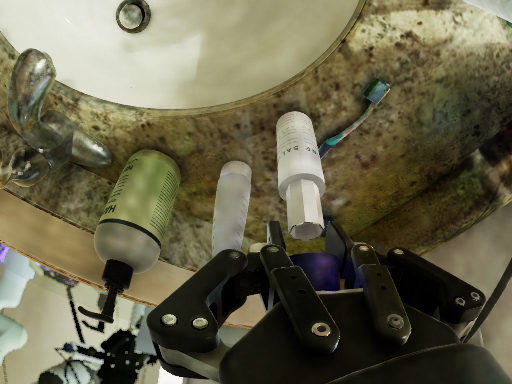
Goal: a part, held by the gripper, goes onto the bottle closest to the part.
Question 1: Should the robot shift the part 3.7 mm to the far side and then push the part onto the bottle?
No. Swing the part's rear end 10° to the near side, pivoting on its leading end. Then make that move, and slide it straight on.
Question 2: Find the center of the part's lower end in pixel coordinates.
(308, 261)
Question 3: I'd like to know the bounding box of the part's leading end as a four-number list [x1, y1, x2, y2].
[278, 252, 338, 269]
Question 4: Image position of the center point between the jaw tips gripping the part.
(302, 233)
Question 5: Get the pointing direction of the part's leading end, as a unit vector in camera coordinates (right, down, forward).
[0.02, -0.85, 0.52]
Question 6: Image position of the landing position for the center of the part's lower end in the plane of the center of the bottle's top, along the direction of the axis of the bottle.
(305, 228)
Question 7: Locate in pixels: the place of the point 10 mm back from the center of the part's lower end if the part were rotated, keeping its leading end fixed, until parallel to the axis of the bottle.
(309, 277)
